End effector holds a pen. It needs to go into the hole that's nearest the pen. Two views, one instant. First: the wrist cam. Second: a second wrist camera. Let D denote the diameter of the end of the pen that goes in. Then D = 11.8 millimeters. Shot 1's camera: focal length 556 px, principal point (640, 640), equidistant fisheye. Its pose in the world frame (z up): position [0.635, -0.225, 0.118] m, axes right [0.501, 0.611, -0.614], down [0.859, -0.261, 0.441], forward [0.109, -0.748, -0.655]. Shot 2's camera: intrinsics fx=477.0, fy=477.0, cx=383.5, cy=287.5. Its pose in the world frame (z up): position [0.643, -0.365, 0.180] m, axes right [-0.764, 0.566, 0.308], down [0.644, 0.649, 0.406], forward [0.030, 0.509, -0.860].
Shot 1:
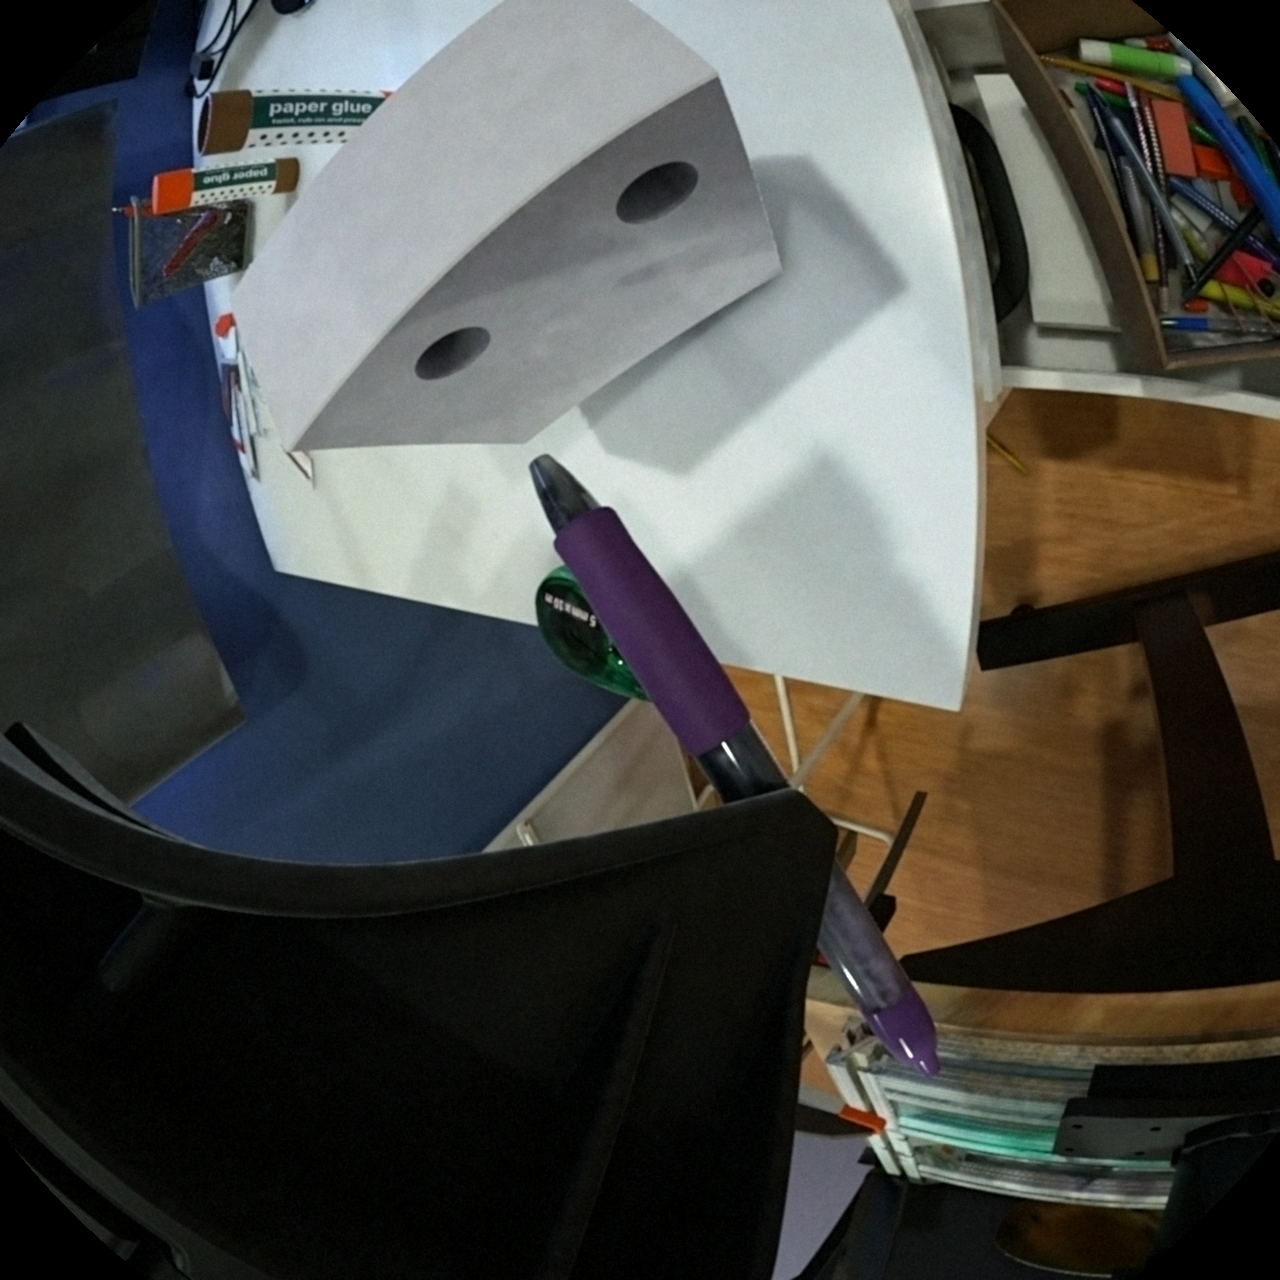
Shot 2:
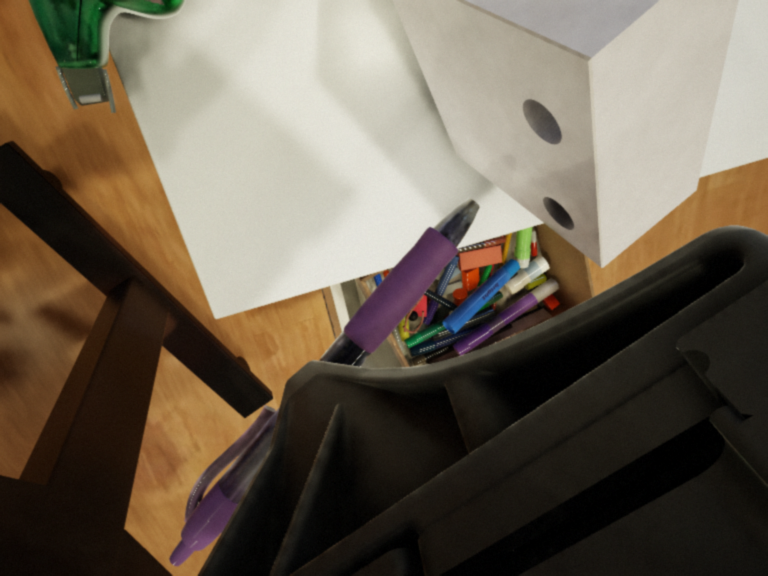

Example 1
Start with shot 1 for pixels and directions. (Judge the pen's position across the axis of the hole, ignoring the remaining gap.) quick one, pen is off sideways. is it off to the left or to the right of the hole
to the right

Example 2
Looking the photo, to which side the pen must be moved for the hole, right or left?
Left

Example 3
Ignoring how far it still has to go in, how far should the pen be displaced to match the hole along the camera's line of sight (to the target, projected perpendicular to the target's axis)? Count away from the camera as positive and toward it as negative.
+4.6 mm

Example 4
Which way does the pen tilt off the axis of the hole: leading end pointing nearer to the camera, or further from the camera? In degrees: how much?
further, 10 degrees

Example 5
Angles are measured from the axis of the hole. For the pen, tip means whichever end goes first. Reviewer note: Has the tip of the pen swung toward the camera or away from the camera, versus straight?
The tip has swung 10° away from the camera.
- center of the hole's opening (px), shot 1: (453, 354)
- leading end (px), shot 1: (539, 461)
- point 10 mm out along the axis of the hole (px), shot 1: (475, 394)
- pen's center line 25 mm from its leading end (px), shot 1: (618, 583)
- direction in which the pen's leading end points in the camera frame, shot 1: [-0.54, -0.84, 0.06]
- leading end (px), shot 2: (474, 202)
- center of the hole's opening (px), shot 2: (541, 122)
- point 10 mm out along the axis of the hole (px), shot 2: (514, 145)
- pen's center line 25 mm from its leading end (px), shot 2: (420, 267)
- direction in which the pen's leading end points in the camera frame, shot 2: [0.64, -0.77, -0.04]
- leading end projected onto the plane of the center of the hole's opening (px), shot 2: (549, 138)
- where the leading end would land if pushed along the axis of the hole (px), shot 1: (464, 334)
